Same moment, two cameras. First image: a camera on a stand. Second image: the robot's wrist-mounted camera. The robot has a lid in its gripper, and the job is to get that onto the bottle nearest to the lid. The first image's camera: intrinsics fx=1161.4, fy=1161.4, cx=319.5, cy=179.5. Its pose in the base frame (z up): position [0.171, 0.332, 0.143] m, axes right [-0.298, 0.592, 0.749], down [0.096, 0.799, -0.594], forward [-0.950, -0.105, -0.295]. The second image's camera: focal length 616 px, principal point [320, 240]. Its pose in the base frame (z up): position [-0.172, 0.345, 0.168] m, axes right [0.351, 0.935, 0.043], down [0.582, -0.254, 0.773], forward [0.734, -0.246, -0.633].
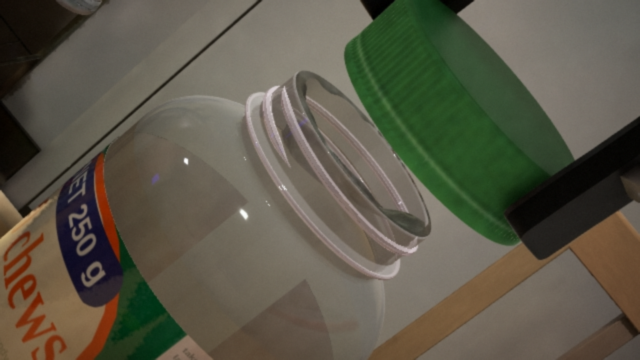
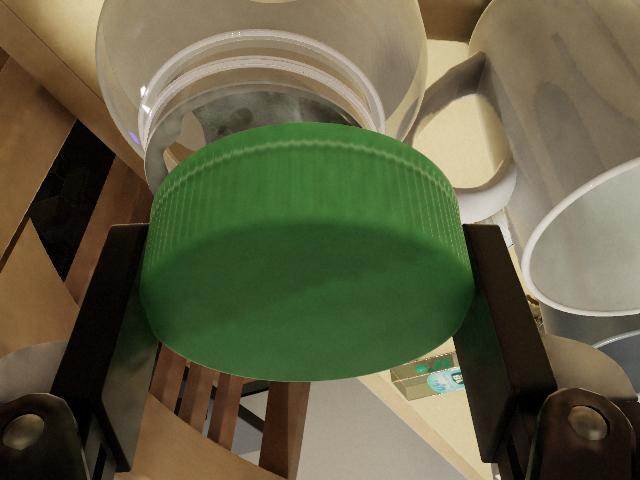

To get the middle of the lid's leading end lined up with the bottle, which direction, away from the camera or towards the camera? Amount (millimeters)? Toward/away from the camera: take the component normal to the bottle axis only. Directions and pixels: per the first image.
4 mm away
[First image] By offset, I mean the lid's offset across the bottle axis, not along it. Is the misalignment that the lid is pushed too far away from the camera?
No
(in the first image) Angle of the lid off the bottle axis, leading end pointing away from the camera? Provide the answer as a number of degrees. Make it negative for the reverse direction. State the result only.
3
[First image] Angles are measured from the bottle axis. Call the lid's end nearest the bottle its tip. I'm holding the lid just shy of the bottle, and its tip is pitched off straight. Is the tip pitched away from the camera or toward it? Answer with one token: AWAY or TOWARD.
AWAY
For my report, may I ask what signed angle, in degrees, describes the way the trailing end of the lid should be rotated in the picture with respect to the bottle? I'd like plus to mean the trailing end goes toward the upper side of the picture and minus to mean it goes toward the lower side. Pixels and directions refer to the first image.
-2°
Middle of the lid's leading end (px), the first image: [434, 141]
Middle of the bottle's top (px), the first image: [365, 152]
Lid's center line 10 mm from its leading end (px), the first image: [467, 113]
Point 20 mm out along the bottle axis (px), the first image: [432, 99]
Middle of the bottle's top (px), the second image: [263, 178]
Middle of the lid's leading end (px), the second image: [306, 232]
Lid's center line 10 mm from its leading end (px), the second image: [307, 276]
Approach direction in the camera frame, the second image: [-0.04, -0.77, 0.63]
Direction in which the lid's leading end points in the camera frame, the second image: [-0.03, -0.81, 0.58]
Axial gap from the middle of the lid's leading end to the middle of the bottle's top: 15 mm
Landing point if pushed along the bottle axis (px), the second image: [304, 177]
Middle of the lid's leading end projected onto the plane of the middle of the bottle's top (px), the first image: [382, 181]
